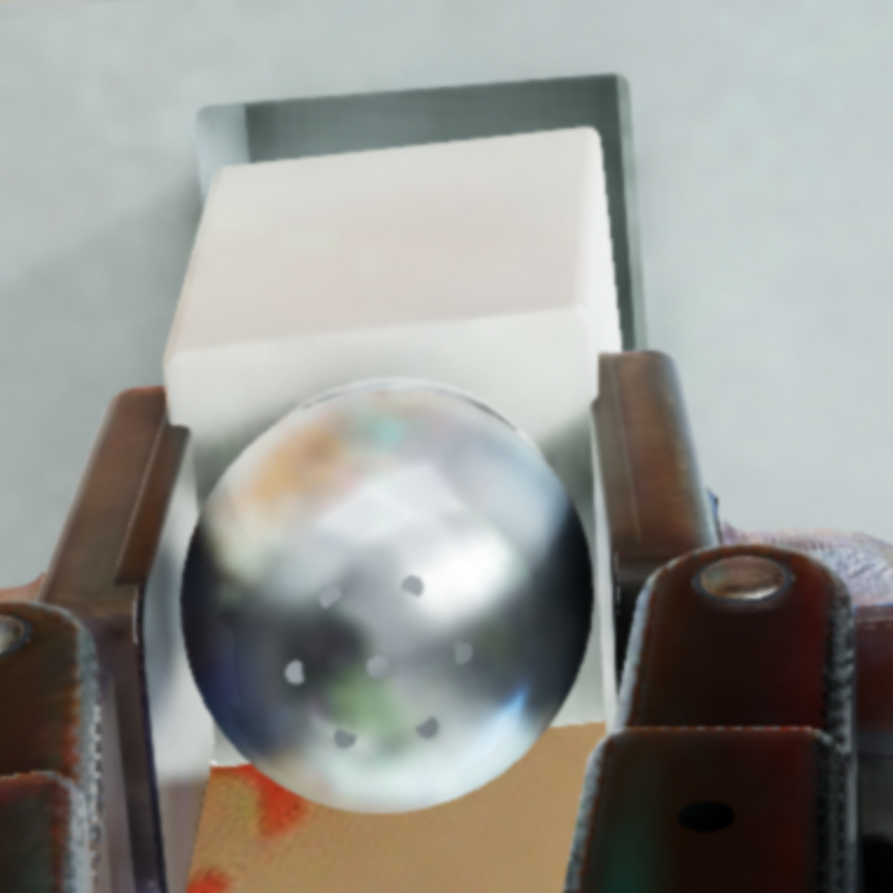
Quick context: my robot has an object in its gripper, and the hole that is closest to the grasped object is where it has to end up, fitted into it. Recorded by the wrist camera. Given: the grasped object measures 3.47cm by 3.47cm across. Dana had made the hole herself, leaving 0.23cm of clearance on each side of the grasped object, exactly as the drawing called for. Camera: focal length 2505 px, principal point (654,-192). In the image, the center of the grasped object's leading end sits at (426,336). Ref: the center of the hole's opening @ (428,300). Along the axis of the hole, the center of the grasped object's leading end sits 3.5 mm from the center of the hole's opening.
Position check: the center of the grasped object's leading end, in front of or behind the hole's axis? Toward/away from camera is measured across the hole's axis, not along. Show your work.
Leading end at (426,336), hole at (428,300)
Gap along the axis ≈ 3.5 mm
Pushed straight in, it lands at (427,324)
Its miss has a component of 24.0 px away from the viewer
Scale that way ≈ 10.65 px/mm
Offset = 24.0 / 10.65 = 2.3 mm
Answer: behind
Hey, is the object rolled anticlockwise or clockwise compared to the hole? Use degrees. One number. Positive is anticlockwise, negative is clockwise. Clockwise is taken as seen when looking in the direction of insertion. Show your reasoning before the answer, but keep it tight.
Across its leading end, its midline runs from (232,357) to (617,314)
Matched to the hole, that would run from (232,352) to (618,319)
So it's rolled about 2° anticlockwise
Answer: 2
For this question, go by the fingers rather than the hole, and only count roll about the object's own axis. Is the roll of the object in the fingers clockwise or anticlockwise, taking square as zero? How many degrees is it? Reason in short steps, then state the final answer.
Across its leading end, its midline runs from (232,357) to (617,314)
Square in the fingers, that would run from (232,350) to (618,321)
So it's rolled about 2° anticlockwise
Answer: 2 degrees anticlockwise
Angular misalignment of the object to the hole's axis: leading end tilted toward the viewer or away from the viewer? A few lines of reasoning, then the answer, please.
If it were straight, the object would be seen about 18° from end-on
It's seen about 14° from end-on
Its back end leans 18 - 14 = 4° toward the viewer, so its leading end points away from the viewer
Answer: away
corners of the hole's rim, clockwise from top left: (193,106), (628,72), (657,488), (230,525)
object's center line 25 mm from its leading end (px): (415,411)
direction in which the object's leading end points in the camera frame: [-0.06, -0.03, 1.00]
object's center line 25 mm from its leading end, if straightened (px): (416,434)
